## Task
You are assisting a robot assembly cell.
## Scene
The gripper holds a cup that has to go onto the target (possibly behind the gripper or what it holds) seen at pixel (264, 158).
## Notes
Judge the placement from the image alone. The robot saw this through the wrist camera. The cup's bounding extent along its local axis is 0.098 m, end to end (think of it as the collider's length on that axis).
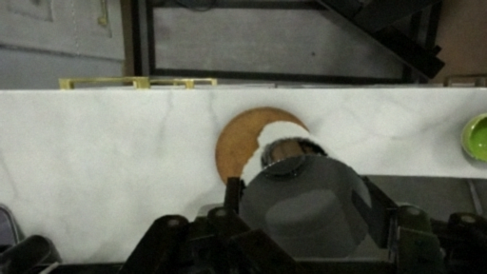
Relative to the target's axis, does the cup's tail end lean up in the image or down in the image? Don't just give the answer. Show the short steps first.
Leading end at (279, 151)
50 mm back along its center line: (289, 176)
If it were straight, that would be at (280, 169)
The difference has a component of 7.1 px down in the image
At about 1.44 px/mm, that's 7.1 / 1.44 = 4.9 mm
Its tail end leans asin(4.9 / 50) = 6° that way, so its leading end points up in the image
So: down

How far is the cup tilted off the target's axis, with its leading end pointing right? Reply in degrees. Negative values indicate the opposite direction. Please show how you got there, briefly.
Leading end at (279, 151)
50 mm back along its center line: (289, 176)
If it were straight, that would be at (280, 169)
The difference has a component of 9.2 px right
At about 1.52 px/mm, that's 9.2 / 1.52 = 6.1 mm
Its tail end leans asin(6.1 / 50) = 7° that way, so its leading end points left
So: -7

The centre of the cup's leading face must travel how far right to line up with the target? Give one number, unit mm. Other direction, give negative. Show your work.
Leading end at (279, 151), target at (264, 158)
Gap along the axis ≈ 35.1 mm
Pushed straight on, it lands at (279, 142)
Its miss has a component of 14.5 px right
Scale that way ≈ 1.04 px/mm
Offset = 14.5 / 1.04 = 13.9 mm
So: -13.9

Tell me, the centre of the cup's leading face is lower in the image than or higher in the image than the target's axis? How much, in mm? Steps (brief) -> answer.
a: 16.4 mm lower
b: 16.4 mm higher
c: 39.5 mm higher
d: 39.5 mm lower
Leading end at (279, 151), target at (264, 158)
Gap along the axis ≈ 35.1 mm
Pushed straight on, it lands at (279, 142)
Its miss has a component of 16.4 px up in the image
Scale that way ≈ 1.0 px/mm
Offset = 16.4 / 1.0 = 16.4 mm
So: b
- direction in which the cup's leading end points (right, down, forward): [0.00, -0.29, 0.96]
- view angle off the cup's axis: 21°
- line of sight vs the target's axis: 16°
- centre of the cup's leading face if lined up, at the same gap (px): (262, 169)
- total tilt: 9°
